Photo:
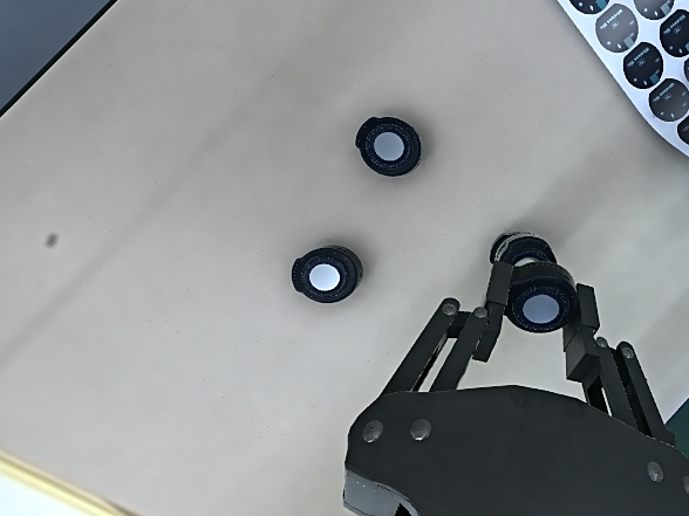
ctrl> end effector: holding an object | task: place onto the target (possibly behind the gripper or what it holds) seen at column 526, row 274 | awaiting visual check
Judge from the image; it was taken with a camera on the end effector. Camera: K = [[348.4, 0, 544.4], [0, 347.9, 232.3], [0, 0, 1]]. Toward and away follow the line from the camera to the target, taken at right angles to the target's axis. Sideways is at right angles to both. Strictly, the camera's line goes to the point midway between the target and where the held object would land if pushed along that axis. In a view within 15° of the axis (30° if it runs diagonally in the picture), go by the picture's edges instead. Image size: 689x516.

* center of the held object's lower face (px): [538, 289]
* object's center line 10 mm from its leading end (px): [538, 305]
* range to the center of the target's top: 16.4 cm
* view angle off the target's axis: 17°
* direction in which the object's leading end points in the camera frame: [-0.03, -0.47, 0.88]
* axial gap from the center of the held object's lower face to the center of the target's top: 2.04 cm
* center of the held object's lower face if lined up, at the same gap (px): [533, 286]
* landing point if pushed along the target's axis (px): [531, 276]
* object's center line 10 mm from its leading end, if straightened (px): [542, 297]
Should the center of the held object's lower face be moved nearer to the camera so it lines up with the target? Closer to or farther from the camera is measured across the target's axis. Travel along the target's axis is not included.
yes
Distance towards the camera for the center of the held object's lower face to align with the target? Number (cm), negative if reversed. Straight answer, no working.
0.21
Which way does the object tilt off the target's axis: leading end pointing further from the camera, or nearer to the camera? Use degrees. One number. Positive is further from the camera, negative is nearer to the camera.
-14
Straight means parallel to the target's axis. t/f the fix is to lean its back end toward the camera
true
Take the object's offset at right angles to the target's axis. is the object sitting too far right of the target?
yes
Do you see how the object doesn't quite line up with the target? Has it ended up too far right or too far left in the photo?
It's ended up too far right.
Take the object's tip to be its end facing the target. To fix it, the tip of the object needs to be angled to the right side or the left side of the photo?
It needs to be angled to the left side.
